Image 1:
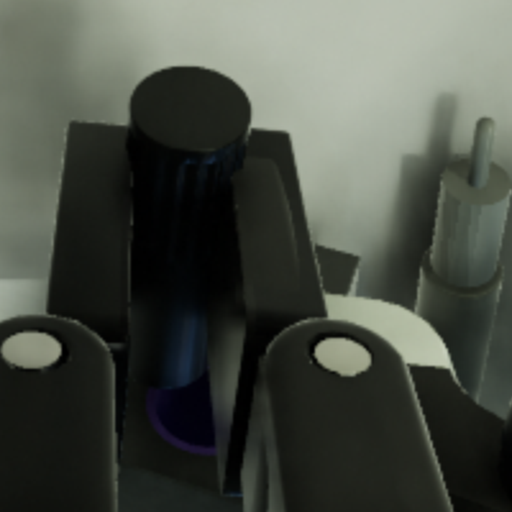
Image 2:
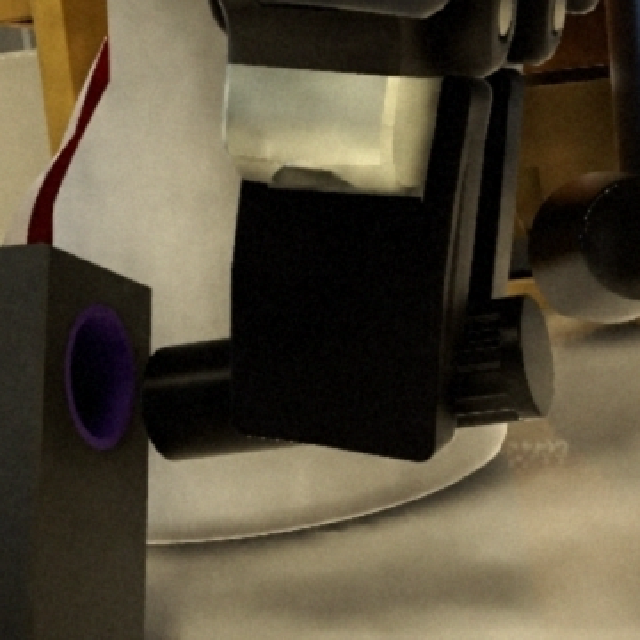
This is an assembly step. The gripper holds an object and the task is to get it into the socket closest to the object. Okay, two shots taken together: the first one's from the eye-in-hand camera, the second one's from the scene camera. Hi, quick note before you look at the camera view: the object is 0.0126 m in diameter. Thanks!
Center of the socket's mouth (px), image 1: (208, 401)
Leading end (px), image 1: (163, 346)
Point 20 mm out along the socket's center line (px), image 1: (214, 293)
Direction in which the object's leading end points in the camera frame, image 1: [-0.11, 0.73, 0.68]
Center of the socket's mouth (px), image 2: (101, 376)
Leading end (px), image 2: (169, 404)
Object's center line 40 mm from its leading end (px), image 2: (519, 357)
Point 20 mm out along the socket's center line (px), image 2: (278, 362)
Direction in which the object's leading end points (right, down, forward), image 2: [-0.94, 0.16, 0.30]
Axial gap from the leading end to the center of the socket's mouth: 4.6 mm
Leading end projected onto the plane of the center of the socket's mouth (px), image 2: (131, 406)
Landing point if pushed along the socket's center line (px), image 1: (163, 370)
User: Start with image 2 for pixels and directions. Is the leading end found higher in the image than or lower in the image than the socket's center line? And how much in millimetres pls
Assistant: Lower, 3.5 mm
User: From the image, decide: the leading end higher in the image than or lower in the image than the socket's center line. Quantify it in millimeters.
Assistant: Lower, 3.5 mm
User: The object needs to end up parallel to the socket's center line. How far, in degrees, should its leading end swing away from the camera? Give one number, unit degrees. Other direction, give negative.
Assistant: -4
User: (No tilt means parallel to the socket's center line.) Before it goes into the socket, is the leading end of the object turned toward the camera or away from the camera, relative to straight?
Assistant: away
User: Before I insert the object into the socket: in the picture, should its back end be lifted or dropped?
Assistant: Dropped
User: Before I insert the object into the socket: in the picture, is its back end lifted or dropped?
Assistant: Lifted
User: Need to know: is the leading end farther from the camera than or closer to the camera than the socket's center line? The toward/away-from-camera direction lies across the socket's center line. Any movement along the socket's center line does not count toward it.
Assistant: Farther
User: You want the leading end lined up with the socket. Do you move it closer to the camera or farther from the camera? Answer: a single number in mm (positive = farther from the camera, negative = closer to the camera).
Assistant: -6.5
